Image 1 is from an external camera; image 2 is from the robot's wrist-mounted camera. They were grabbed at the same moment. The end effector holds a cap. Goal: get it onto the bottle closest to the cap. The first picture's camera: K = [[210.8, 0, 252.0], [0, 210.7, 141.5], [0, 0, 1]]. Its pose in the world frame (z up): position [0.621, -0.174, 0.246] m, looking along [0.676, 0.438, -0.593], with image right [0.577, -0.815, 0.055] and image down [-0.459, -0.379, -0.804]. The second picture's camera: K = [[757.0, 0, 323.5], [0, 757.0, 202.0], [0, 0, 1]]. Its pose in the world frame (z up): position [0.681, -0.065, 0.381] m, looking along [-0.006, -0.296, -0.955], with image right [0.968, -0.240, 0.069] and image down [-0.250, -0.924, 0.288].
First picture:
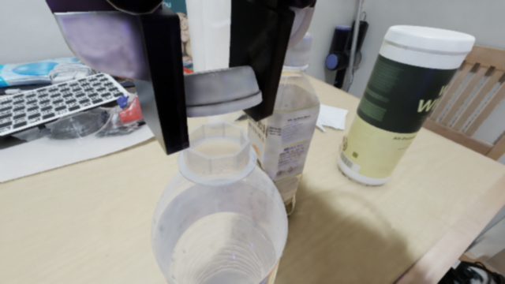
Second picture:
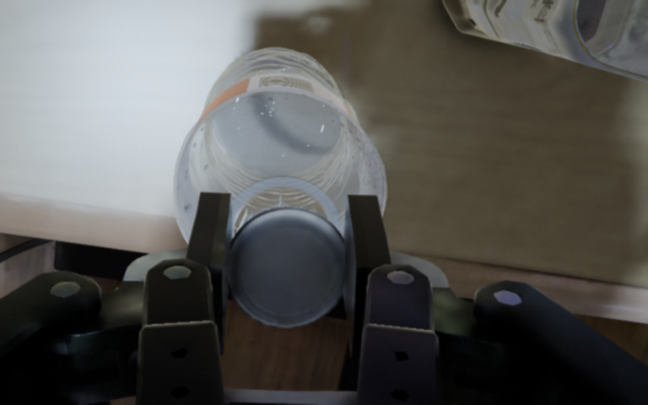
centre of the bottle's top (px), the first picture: [217, 137]
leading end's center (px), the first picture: [220, 107]
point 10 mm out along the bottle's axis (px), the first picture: [216, 113]
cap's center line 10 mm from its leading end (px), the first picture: [213, 76]
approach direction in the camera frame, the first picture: [-0.05, 0.80, 0.59]
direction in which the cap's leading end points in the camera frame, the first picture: [0.14, 0.91, 0.39]
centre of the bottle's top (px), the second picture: [281, 248]
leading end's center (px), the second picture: [288, 265]
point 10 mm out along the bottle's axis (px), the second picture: [281, 262]
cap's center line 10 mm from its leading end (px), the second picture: [288, 269]
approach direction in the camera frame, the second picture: [-0.07, -0.29, 0.96]
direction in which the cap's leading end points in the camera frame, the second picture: [-0.06, 0.01, 1.00]
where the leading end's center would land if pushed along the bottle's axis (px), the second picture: [287, 248]
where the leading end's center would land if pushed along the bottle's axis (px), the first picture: [221, 136]
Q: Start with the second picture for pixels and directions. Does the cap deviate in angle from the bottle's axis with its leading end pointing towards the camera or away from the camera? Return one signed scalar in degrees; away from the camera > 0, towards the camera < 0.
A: 17
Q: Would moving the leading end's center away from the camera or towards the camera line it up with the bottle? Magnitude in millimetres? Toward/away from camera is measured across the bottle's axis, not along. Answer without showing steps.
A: towards, 0.2 mm
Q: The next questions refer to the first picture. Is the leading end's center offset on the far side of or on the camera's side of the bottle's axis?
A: far side
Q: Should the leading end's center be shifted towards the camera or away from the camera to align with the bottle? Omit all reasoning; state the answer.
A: towards
